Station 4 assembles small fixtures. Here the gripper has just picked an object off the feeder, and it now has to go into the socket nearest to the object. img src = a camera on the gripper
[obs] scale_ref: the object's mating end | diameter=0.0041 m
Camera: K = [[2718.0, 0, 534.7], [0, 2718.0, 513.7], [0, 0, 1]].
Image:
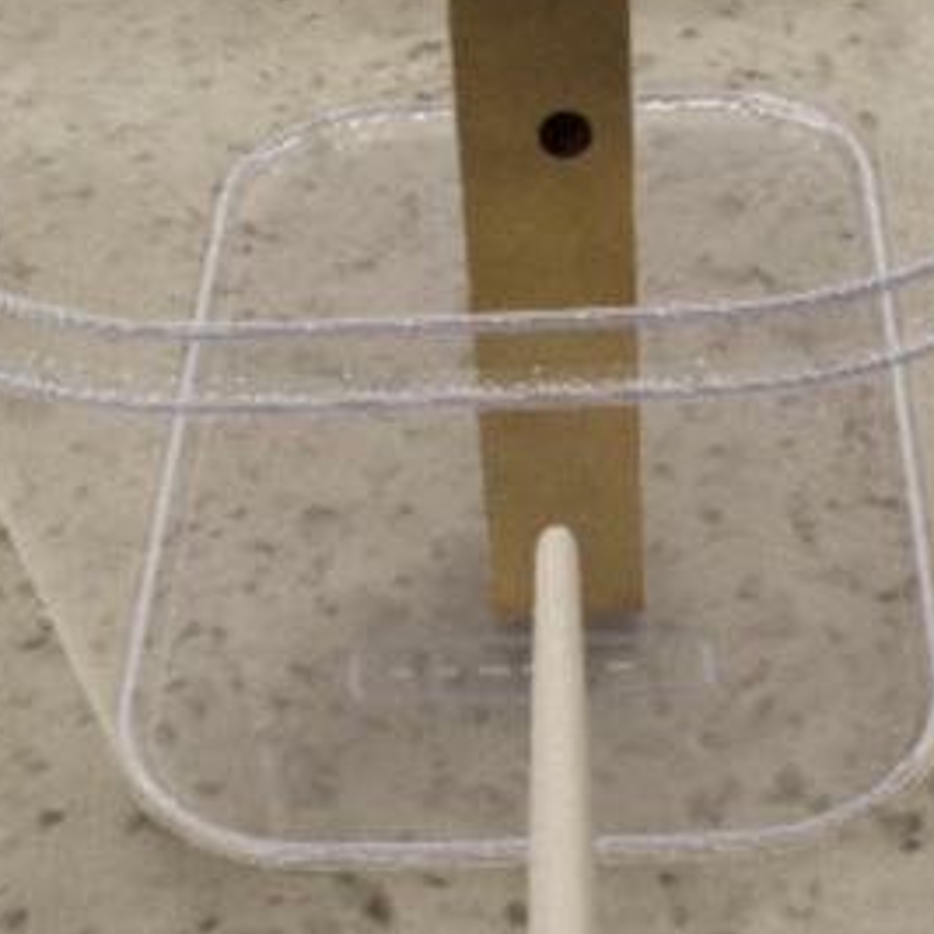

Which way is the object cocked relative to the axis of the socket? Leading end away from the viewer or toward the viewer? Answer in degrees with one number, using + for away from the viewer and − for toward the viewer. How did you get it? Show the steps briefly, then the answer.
Leading end at (556, 533)
30 mm back along its center line: (561, 800)
If it were straight, that would be at (567, 785)
The difference has a component of 15.1 px away from the viewer
At about 9.3 px/mm, that's 15.1 / 9.3 = 1.6 mm
Its back end leans asin(1.6 / 30) = 3° that way, so its leading end points toward the viewer
Answer: -3
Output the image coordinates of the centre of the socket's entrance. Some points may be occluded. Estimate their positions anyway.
(565, 134)
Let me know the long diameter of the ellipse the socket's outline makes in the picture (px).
55 px
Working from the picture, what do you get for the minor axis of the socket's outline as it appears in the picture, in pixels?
46 px
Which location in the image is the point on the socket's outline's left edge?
(537, 136)
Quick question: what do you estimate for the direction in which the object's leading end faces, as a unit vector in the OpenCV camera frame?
[-0.01, -0.67, 0.74]
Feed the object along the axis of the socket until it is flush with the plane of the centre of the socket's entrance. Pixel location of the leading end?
(538, 136)
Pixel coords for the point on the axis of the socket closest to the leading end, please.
(588, 532)
